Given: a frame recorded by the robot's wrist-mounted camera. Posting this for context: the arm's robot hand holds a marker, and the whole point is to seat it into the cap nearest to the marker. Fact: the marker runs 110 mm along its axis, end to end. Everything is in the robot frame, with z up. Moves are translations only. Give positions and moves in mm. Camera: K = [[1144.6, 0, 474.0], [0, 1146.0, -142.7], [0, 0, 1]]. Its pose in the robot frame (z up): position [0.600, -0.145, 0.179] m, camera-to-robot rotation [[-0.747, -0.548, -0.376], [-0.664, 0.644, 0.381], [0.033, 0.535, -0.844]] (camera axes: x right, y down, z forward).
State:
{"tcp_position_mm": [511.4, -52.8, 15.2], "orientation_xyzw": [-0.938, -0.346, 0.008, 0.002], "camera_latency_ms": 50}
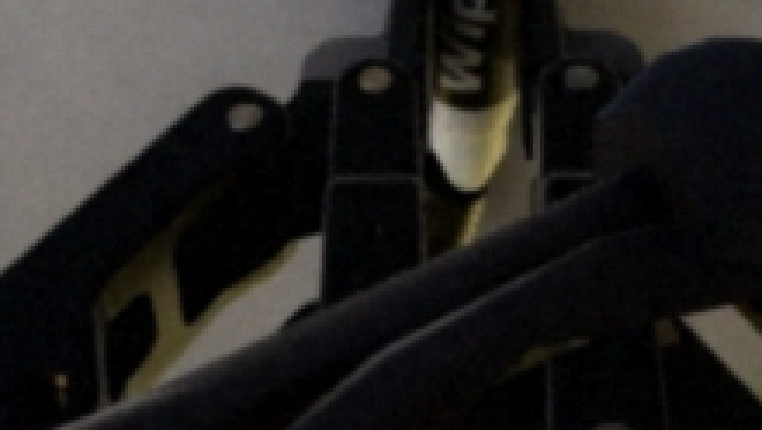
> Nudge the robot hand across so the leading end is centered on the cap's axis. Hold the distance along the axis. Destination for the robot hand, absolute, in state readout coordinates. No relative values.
[513.1, -52.0, 12.9]
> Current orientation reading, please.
[-0.938, -0.346, 0.008, 0.002]
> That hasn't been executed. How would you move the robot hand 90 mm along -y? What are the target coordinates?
[511.4, -142.8, 15.2]
